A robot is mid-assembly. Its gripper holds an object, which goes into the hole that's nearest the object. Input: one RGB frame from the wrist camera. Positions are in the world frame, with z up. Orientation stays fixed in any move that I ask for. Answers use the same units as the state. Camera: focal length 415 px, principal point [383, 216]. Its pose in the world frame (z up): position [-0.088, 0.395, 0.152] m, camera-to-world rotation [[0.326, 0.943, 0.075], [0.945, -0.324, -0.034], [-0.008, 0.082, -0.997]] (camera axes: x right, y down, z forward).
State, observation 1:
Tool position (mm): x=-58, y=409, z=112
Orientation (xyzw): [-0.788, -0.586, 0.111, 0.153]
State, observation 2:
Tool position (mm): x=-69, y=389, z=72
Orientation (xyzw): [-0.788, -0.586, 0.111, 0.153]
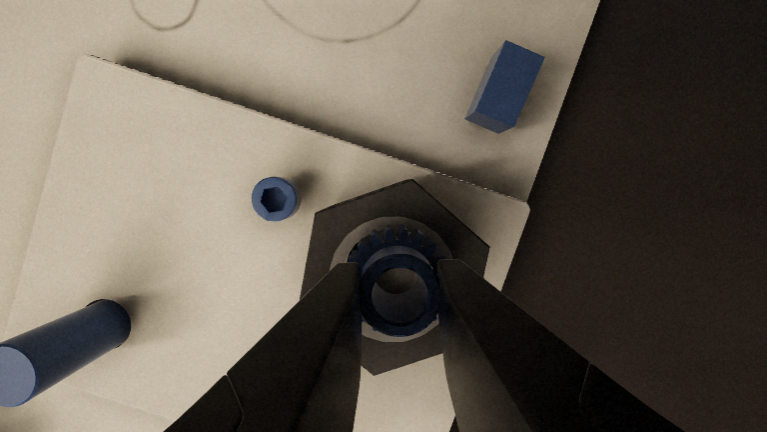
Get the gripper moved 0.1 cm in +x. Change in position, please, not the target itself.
x=1, y=0, z=0

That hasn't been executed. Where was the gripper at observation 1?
x=-58, y=409, z=112
